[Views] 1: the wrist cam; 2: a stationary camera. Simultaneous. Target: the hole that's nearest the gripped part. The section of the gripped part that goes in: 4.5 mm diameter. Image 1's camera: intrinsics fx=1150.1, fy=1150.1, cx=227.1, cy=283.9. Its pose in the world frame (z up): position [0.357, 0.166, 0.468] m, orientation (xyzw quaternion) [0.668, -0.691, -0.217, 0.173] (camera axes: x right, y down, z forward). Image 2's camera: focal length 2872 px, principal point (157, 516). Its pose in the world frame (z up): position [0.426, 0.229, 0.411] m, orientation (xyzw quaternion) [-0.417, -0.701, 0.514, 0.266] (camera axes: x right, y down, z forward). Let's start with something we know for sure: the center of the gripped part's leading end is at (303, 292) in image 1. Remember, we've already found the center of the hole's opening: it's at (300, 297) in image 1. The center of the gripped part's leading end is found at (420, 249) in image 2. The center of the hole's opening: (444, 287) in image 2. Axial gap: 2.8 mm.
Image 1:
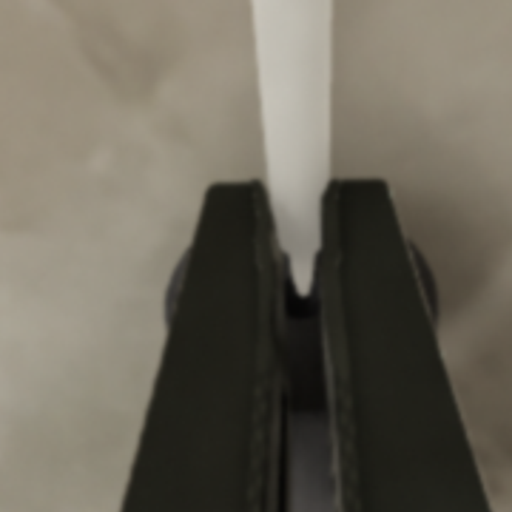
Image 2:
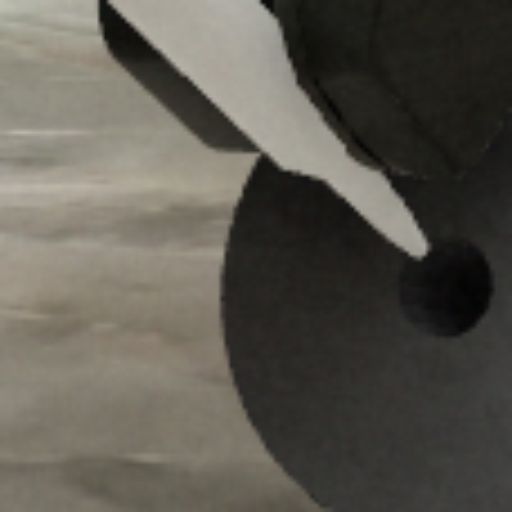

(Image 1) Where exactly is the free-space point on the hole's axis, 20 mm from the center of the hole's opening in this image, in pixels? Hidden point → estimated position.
(297, 151)
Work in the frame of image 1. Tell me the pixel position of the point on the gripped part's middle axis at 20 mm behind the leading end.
(299, 197)
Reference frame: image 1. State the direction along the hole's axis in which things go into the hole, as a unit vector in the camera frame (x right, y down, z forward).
[0.06, 0.63, 0.78]
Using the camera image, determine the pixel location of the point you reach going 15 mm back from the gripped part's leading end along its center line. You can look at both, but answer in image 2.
(303, 130)
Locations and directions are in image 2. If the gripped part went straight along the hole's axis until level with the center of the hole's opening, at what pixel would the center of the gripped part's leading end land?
(443, 254)
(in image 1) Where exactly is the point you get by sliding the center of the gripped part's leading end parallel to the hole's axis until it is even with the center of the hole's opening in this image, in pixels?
(303, 310)
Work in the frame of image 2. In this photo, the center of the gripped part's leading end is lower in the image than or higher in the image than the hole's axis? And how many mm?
1.6 mm higher
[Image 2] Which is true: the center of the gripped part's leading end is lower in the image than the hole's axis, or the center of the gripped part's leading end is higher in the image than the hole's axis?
Higher
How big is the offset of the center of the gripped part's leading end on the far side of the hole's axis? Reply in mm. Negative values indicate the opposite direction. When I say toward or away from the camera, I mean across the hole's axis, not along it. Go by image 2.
0.5
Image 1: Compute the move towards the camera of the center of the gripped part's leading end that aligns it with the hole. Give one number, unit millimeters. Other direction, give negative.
-1.7
